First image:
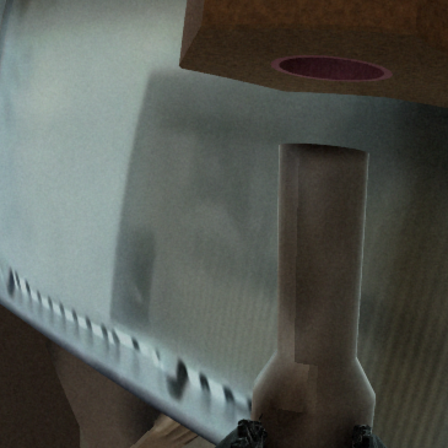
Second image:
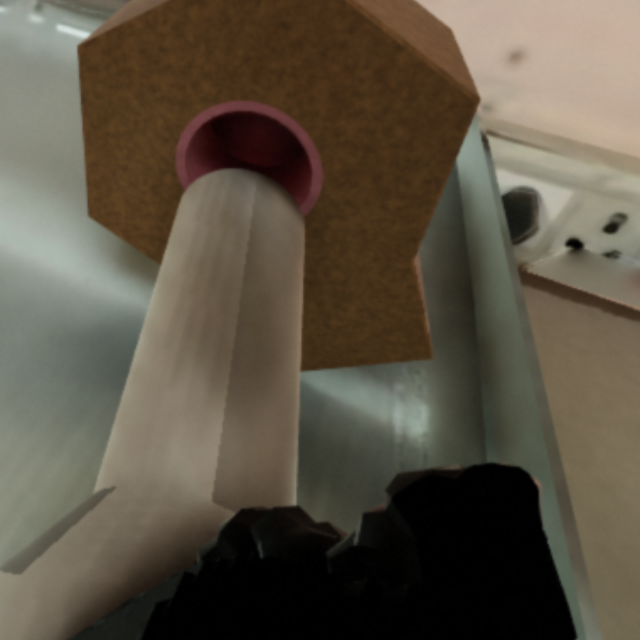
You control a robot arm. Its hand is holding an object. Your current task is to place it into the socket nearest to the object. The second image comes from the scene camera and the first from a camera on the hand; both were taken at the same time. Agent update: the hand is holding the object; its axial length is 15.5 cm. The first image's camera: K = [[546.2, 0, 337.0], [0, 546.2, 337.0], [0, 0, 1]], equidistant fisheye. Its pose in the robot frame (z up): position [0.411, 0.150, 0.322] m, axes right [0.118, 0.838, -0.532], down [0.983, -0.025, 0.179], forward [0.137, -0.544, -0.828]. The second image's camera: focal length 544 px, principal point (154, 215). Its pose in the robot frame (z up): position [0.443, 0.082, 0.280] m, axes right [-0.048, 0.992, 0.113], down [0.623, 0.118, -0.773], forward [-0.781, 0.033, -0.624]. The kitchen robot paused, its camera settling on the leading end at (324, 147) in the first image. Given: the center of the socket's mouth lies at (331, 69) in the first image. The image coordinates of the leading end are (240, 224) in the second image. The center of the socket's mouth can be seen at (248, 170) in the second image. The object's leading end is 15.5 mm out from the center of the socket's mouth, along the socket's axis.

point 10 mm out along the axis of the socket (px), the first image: (326, 119)
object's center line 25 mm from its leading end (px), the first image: (312, 279)
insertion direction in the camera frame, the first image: [0.09, -0.96, -0.26]
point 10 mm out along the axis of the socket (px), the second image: (236, 207)
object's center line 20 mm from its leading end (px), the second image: (213, 338)
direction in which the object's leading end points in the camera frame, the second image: [0.26, -0.55, 0.79]
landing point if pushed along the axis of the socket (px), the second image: (257, 163)
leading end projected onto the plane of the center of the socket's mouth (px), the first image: (331, 67)
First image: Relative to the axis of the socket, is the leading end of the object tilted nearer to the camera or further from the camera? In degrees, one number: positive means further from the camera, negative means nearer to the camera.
3
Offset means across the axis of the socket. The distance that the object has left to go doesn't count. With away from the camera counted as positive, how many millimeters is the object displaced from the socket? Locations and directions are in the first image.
-2.0 mm
